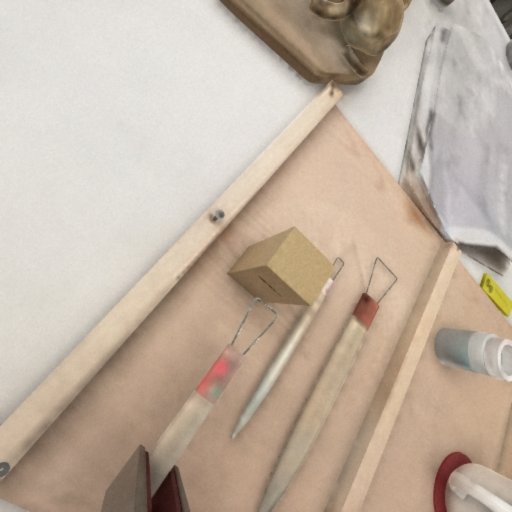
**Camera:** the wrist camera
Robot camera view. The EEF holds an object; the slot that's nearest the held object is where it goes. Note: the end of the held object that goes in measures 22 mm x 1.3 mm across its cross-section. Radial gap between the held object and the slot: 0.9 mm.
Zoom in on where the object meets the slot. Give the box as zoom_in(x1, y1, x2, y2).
zoom_in(160, 220, 350, 410)
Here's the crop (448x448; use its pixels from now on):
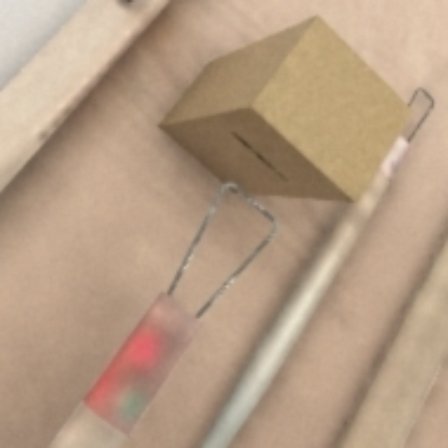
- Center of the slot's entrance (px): (260,157)
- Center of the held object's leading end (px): (255,201)
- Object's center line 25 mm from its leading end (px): (204,275)
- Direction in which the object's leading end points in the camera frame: [0.58, -0.74, 0.34]
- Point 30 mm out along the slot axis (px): (203,238)
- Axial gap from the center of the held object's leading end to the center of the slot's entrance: 14 mm
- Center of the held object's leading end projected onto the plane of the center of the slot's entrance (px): (281,163)
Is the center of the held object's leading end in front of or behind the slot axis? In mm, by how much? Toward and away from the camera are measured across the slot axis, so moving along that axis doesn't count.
Unclear from this view: somewhere between 9 mm in front and 2 mm behind. A closer look or another angle would help.
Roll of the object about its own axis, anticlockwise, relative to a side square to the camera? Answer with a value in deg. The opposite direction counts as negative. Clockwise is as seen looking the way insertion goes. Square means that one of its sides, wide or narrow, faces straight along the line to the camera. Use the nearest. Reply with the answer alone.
-23
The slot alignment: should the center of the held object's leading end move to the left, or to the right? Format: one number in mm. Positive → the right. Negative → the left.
-6
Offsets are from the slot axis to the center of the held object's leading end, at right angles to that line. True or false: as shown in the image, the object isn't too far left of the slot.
True
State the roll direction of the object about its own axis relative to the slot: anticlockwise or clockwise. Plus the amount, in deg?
0°
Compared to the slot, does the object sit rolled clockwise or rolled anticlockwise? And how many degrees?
0°
